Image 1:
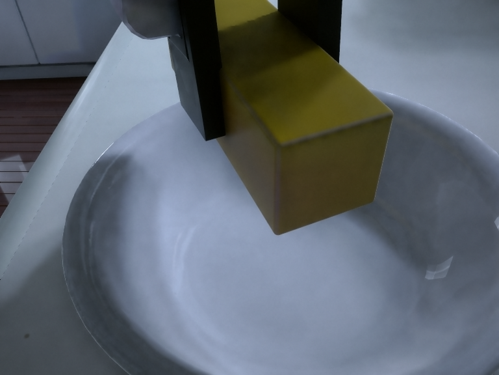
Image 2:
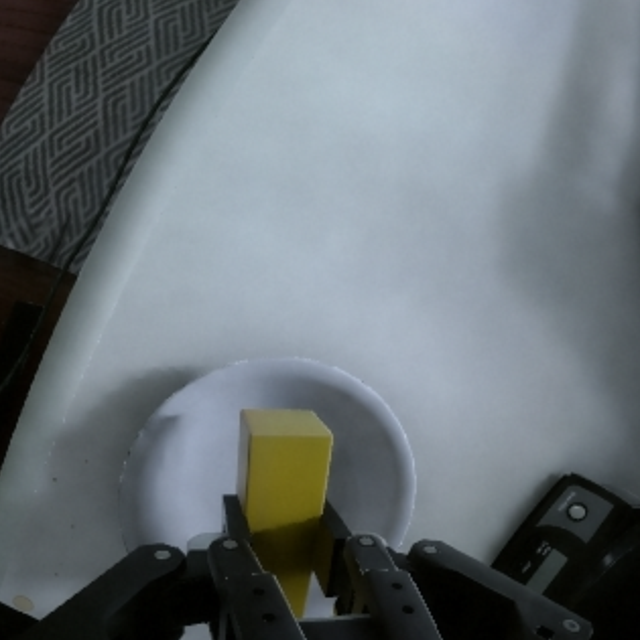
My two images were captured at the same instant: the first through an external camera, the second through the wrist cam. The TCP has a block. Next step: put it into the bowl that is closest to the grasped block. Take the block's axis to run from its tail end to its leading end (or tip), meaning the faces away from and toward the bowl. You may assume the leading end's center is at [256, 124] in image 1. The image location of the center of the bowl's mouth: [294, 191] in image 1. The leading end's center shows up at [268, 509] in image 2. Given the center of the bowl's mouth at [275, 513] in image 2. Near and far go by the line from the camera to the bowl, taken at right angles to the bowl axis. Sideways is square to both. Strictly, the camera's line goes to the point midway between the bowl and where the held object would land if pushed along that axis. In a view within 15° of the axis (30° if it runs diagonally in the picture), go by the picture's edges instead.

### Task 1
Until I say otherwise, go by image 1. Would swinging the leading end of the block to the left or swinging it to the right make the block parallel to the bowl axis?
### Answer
right
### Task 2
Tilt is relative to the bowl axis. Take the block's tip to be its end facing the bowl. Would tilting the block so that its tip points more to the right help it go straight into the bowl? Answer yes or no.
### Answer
yes
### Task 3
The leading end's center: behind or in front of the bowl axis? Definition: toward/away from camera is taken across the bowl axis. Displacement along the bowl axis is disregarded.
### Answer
behind
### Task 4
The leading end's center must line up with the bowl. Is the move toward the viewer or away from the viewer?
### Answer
toward
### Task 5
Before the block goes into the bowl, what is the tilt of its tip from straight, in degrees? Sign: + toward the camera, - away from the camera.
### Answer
-2°
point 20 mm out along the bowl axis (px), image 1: [296, 137]
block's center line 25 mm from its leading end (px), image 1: [255, 44]
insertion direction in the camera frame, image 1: [0.04, 0.74, 0.67]
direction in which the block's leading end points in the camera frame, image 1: [0.02, 0.72, 0.70]
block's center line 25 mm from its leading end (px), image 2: [280, 544]
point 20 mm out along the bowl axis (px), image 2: [283, 536]
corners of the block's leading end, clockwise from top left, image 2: [239, 408], [312, 409], [289, 590], [228, 592]
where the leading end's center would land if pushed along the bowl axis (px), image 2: [261, 489]
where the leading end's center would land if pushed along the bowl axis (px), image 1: [258, 175]
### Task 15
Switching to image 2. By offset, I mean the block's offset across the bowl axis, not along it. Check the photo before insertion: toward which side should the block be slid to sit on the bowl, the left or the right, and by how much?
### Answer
The right, 2 mm
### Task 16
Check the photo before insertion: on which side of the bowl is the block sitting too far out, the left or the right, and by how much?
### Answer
The left, 2 mm
